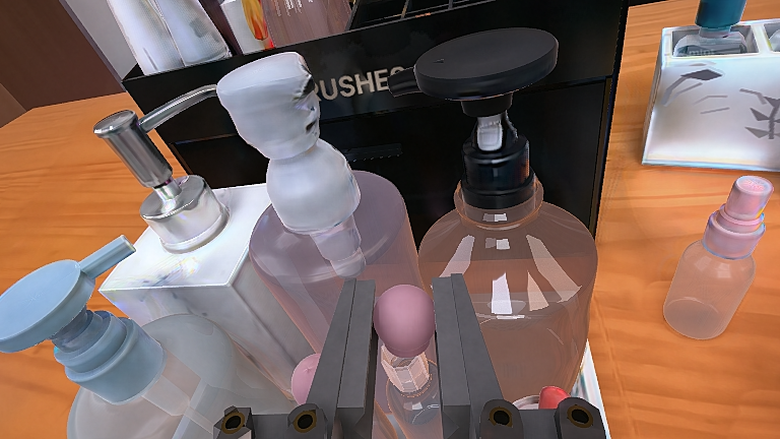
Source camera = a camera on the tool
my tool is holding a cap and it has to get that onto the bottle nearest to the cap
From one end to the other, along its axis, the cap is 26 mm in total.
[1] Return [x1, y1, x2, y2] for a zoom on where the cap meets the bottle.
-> [340, 260, 460, 380]
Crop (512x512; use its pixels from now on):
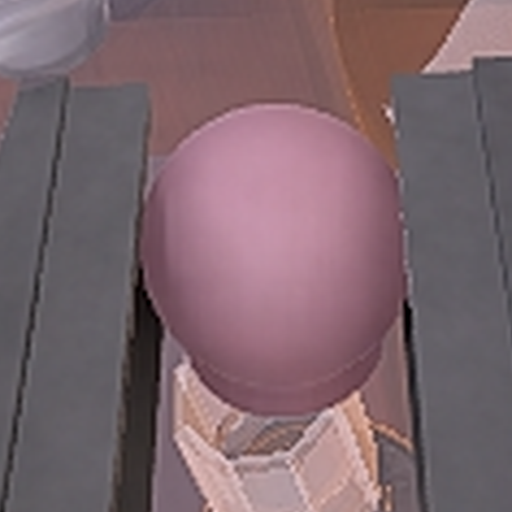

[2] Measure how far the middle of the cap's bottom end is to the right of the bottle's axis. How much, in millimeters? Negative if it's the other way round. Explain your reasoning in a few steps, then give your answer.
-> Lower end at (284, 333), bottle at (256, 385)
Gap along the axis ≈ 8.6 mm
Pushed straight on, it lands at (302, 379)
Its miss has a component of 44.9 px right
Scale that way ≈ 10.03 px/mm
Offset = 44.9 / 10.03 = 4.5 mm
=> 4.5

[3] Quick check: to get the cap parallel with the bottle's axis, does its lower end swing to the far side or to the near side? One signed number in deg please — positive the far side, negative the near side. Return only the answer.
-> 3

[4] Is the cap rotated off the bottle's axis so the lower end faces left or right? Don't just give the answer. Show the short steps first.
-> Lower end at (284, 333)
20 mm back along its center line: (273, 191)
If it were straight, that would be at (236, 215)
The difference has a component of 43.6 px right
At about 11.2 px/mm, that's 43.6 / 11.2 = 3.9 mm
Its top leans asin(3.9 / 20) = 11° that way, so its lower end points left
=> left

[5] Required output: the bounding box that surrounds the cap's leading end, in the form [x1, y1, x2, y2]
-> [184, 255, 384, 419]

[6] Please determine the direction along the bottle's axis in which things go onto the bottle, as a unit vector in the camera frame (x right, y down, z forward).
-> [0.24, 0.72, 0.65]

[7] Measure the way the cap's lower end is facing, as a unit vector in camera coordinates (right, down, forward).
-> [0.07, 0.81, 0.58]

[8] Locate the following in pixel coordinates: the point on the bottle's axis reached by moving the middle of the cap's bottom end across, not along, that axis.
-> (236, 340)
